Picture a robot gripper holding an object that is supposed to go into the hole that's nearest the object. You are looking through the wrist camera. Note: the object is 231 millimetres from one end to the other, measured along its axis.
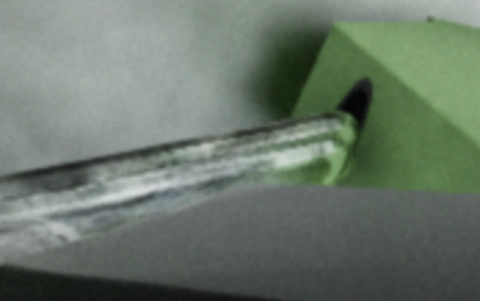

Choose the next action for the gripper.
Shift the object 3.9 mm up in the image and 4.1 mm farther from the camera. Then guide it straight in.
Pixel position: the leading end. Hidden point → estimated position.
(350, 159)
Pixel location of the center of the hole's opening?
(338, 139)
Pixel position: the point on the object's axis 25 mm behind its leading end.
(254, 173)
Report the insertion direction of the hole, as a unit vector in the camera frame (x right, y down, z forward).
[0.63, -0.14, 0.76]
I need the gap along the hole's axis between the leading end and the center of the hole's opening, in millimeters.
2.3
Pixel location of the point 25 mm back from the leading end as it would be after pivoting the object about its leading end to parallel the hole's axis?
(254, 176)
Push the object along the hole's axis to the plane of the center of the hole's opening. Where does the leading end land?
(358, 157)
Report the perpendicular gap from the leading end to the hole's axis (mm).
5.6
